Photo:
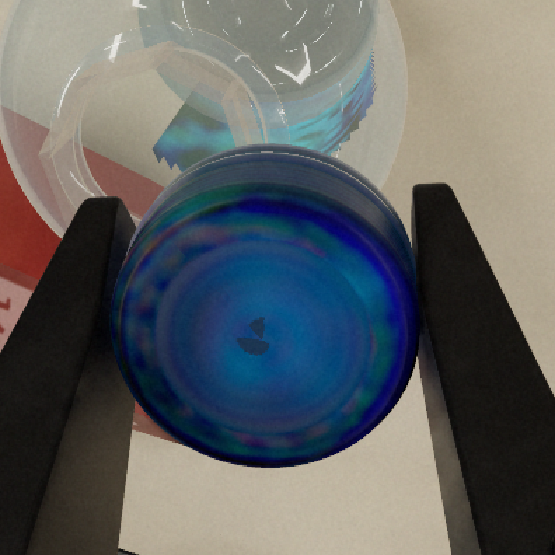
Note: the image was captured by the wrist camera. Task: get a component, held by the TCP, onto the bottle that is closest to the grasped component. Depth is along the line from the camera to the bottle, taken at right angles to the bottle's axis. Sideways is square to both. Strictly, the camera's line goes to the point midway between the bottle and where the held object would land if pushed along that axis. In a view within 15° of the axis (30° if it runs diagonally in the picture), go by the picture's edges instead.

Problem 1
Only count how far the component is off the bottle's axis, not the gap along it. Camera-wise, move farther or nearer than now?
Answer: Nearer

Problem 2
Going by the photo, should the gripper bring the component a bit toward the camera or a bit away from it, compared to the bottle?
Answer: A bit toward the camera, 2.3 mm.

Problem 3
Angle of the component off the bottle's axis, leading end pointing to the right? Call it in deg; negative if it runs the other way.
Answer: 0

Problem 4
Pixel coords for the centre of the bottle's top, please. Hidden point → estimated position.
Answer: (149, 167)

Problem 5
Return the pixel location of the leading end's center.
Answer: (273, 277)

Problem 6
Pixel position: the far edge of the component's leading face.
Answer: (223, 390)

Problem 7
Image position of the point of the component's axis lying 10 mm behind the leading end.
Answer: (266, 315)

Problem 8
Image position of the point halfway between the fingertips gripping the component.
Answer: (252, 210)

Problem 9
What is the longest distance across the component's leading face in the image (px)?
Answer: 281 px

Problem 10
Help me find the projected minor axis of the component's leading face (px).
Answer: 257 px

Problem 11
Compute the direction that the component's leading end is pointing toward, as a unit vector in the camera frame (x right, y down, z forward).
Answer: [0.06, -0.33, 0.94]

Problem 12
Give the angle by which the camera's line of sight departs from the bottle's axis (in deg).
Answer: 21 degrees

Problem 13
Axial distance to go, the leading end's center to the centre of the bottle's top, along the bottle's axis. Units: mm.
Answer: 12.3 mm

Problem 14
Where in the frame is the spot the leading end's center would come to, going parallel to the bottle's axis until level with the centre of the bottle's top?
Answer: (281, 238)

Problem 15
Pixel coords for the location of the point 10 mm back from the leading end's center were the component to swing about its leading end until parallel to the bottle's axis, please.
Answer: (266, 315)
